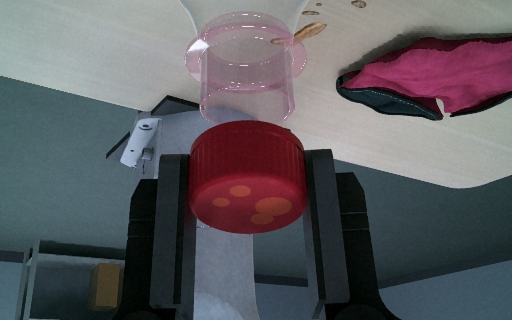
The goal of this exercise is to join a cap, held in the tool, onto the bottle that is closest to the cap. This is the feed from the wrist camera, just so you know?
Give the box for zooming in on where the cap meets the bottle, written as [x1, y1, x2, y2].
[110, 30, 330, 250]
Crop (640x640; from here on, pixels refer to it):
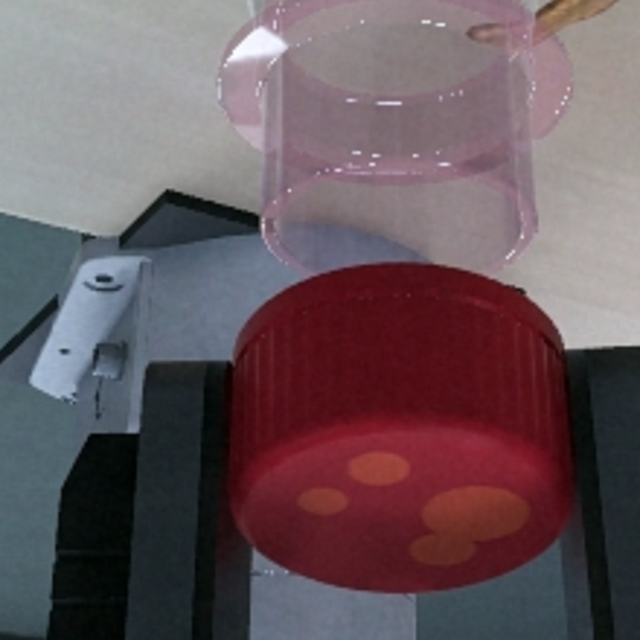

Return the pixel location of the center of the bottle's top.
(399, 234)

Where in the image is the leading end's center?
(399, 365)

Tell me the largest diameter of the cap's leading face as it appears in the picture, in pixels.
332 px

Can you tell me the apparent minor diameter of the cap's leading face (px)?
193 px

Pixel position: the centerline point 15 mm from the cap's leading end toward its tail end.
(400, 512)

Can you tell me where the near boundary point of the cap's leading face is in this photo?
(399, 260)

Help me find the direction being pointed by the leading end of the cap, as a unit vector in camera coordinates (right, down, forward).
[-0.01, -0.82, 0.57]

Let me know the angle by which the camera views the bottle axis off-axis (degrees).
62°

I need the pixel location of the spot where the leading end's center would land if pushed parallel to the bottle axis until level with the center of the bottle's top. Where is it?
(398, 250)

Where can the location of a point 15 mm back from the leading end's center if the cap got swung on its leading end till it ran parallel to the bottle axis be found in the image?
(401, 528)

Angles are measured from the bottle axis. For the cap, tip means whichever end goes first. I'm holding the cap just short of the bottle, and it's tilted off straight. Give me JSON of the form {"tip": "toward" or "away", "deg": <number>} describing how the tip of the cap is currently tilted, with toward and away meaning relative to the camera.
{"tip": "away", "deg": 13}

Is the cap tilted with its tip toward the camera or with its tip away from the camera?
It's tilted 13° with its tip away from the camera.

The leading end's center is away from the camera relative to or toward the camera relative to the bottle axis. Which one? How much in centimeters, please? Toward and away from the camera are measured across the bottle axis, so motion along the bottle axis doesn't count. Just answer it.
Away, 0.33 cm

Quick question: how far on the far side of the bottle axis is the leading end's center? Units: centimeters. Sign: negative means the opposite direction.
0.33

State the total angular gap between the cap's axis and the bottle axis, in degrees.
13°
